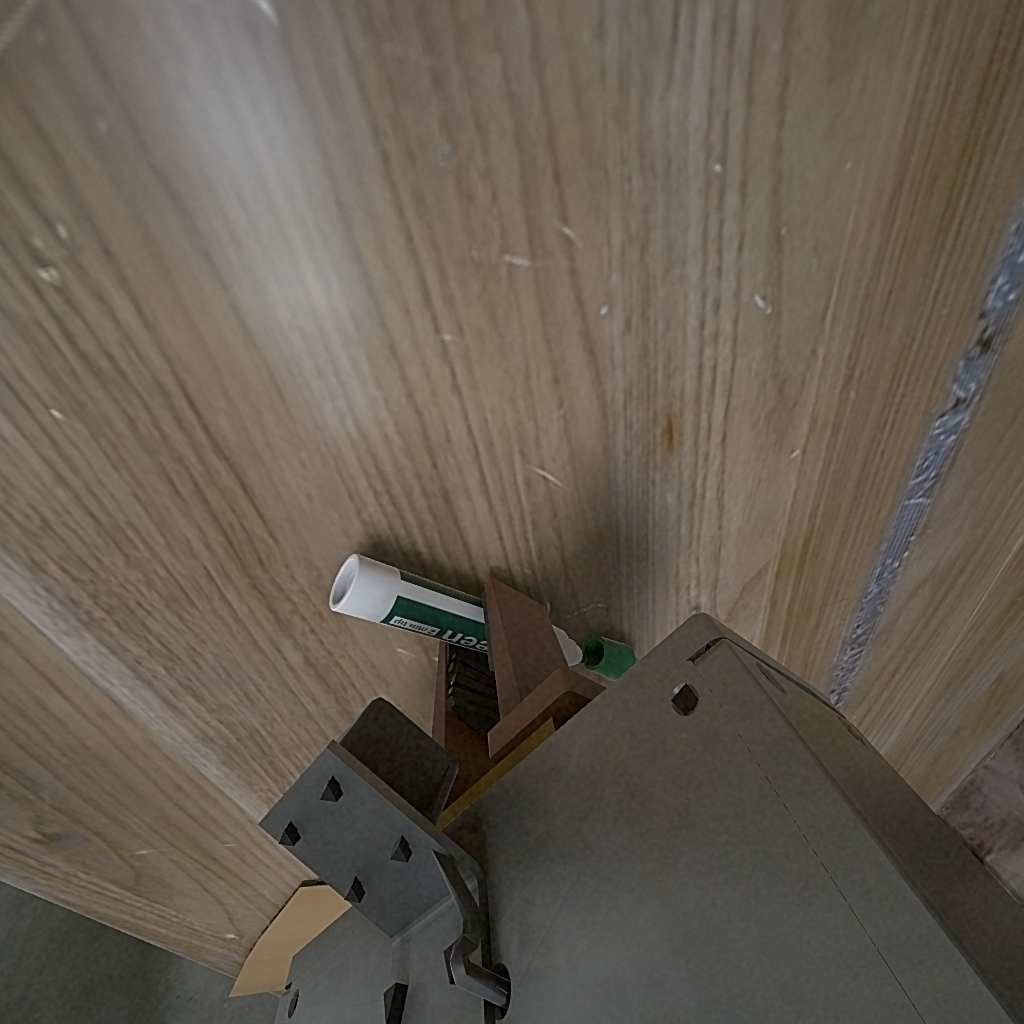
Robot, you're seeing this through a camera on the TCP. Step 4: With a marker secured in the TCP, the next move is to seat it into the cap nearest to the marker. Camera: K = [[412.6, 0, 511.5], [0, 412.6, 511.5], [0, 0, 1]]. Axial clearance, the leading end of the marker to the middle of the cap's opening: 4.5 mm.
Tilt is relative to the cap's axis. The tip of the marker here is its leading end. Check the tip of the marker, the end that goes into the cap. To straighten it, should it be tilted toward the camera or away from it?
Toward the camera
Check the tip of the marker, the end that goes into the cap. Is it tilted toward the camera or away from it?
Away from it
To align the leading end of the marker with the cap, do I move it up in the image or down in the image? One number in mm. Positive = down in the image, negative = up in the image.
-4
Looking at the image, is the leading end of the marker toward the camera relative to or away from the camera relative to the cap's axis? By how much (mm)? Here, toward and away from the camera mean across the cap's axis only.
Toward, 2 mm
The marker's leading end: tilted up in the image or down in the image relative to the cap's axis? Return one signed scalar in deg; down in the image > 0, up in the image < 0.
-1
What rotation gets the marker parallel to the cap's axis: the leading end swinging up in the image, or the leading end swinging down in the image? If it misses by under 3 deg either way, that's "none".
none
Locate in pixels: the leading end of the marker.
[586, 659]
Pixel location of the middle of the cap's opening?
[593, 652]
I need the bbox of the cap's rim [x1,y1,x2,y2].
[583, 639, 603, 666]
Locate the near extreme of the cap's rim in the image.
[603, 655]
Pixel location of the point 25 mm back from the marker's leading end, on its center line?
[548, 646]
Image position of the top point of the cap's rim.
[597, 639]
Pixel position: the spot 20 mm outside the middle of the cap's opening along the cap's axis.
[561, 640]
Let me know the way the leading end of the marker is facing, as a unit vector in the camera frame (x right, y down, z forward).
[0.74, 0.40, 0.55]
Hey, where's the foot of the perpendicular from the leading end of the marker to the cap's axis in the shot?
[586, 650]
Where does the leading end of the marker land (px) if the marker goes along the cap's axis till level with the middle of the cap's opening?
[593, 661]
